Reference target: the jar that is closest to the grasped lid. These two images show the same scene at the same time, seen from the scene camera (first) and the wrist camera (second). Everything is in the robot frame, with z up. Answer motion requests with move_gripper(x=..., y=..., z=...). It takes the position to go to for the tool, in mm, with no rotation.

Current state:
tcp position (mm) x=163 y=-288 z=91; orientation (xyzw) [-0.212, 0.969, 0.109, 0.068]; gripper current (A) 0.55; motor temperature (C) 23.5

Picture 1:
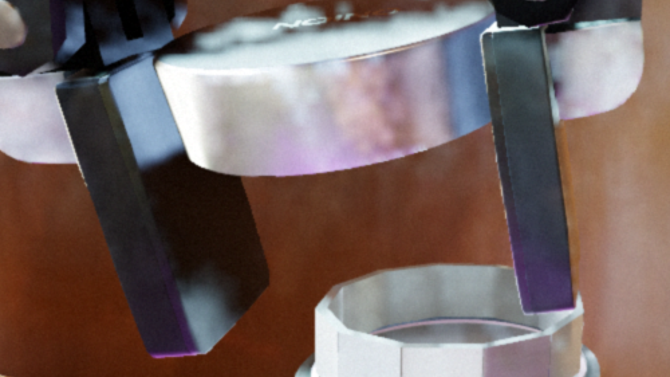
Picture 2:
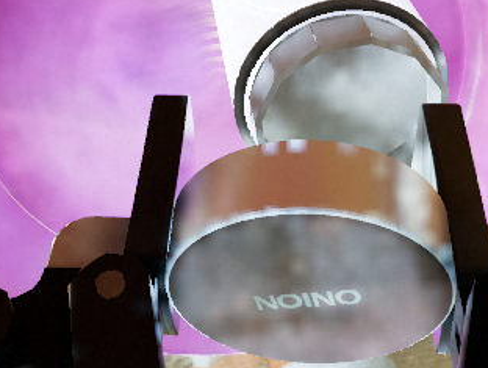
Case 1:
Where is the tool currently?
x=163 y=-288 z=91

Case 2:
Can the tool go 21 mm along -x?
move_gripper(x=142, y=-288, z=91)
